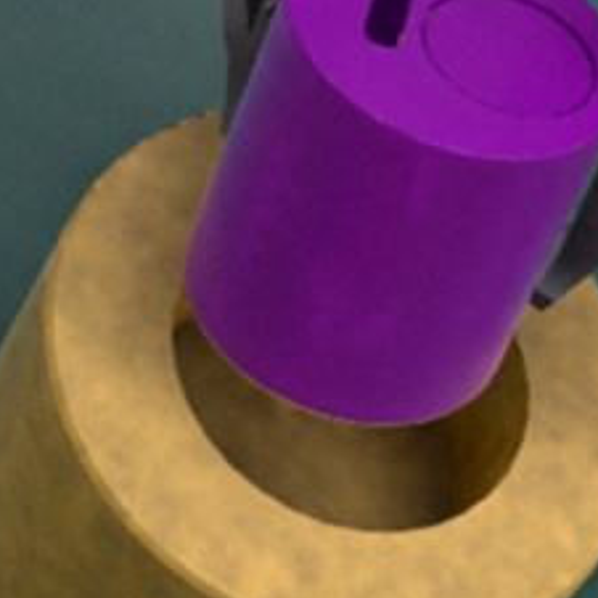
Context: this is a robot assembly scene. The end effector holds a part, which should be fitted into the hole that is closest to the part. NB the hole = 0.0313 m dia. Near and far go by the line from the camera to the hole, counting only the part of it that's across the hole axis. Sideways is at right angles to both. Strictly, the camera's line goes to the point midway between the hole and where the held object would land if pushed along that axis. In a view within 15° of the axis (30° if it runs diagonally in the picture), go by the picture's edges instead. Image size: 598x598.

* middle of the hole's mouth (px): x=353, y=362
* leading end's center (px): x=343, y=301
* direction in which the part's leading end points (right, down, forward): [-0.34, 0.72, 0.61]
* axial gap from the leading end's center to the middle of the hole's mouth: 5 mm
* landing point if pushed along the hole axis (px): x=321, y=334
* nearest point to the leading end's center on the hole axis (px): x=376, y=329

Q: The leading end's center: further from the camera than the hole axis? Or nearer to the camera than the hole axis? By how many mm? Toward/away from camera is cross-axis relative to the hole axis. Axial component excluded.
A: 1 mm further

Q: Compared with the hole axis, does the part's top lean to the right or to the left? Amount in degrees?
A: 8° left

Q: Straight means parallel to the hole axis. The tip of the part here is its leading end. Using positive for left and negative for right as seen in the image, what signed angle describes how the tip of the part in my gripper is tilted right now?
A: -8°

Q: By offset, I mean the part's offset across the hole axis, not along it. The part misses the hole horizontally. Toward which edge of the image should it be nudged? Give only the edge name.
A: right

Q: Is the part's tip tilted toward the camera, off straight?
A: Yes.

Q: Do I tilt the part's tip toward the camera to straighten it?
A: No.
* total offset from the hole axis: 4 mm
